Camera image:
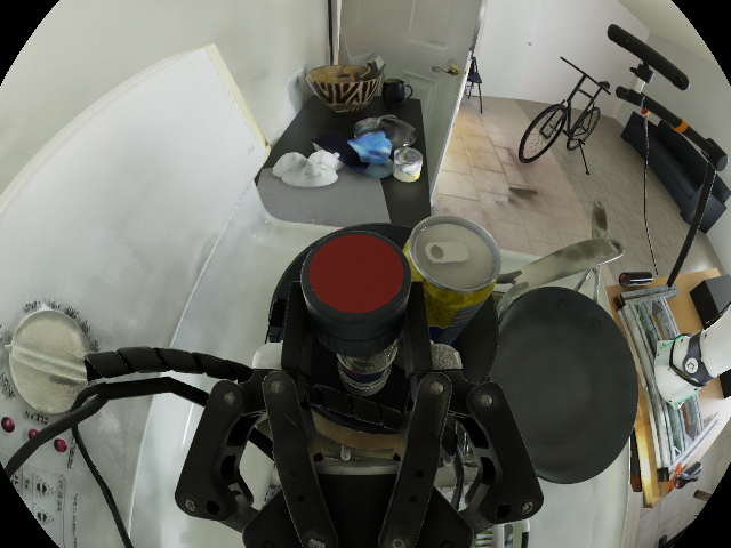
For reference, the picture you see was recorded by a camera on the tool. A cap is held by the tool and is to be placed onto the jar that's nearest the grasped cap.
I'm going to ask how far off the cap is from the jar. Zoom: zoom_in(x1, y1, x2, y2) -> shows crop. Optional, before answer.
zoom_in(270, 260, 440, 430)
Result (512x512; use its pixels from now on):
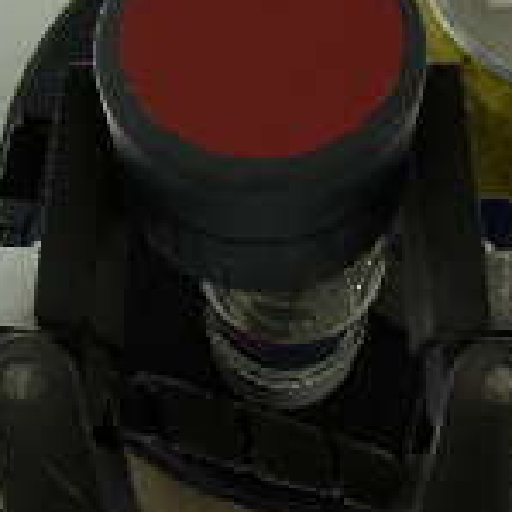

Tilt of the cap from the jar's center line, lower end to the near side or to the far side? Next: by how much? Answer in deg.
0°

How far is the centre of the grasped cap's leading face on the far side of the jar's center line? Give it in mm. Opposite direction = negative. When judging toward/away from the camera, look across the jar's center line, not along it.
-4.9

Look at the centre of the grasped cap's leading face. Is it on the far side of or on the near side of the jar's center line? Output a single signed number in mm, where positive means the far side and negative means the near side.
-4.9

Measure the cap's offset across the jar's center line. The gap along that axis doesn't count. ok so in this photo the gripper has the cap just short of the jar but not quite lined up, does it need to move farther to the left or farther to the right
farther to the right

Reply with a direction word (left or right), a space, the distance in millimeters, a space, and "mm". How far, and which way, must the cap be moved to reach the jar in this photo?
right 5.3 mm
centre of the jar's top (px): [292, 226]
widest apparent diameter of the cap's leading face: 287 px
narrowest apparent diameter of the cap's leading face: 256 px
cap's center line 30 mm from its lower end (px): [260, 47]
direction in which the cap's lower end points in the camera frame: [-0.01, 0.56, 0.83]
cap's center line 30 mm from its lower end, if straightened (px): [262, 48]
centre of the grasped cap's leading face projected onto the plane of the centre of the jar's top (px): [265, 249]
